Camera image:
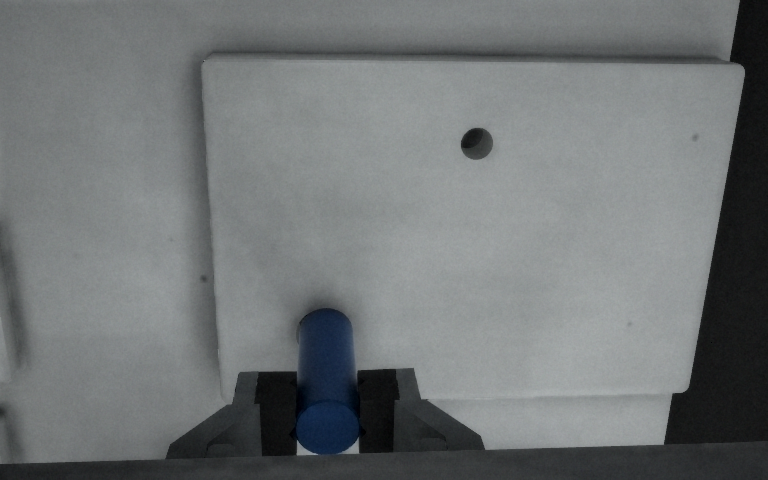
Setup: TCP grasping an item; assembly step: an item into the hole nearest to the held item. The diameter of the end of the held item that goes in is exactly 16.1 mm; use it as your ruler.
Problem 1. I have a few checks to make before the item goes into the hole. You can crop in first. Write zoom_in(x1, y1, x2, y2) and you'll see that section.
zoom_in(260, 280, 450, 470)
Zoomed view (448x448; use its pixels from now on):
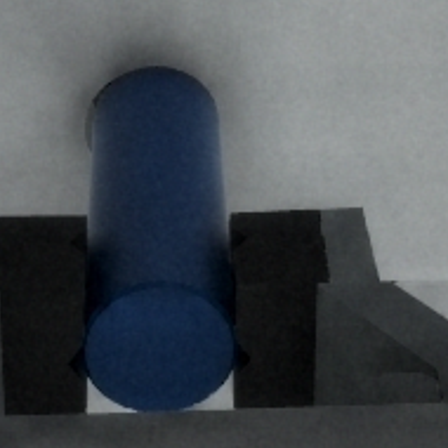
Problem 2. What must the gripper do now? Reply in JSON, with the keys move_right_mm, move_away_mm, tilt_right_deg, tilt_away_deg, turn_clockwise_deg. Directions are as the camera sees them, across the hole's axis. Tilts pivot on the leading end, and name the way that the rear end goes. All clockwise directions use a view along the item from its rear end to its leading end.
{"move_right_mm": -0.6, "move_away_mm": 1.8, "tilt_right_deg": 0, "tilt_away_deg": 0, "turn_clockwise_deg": 0}
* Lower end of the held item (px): [156, 121]
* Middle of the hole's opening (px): [151, 129]
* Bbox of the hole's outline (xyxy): [85, 70, 216, 186]
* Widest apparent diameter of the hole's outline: 131 px
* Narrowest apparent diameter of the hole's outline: 116 px
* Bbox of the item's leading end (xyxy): [93, 64, 218, 176]
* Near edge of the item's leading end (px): [156, 64]
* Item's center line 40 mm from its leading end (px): [157, 293]
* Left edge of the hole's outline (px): [85, 129]
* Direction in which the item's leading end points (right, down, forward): [-0.07, -0.35, 0.93]
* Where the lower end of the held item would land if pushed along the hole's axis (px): [156, 116]
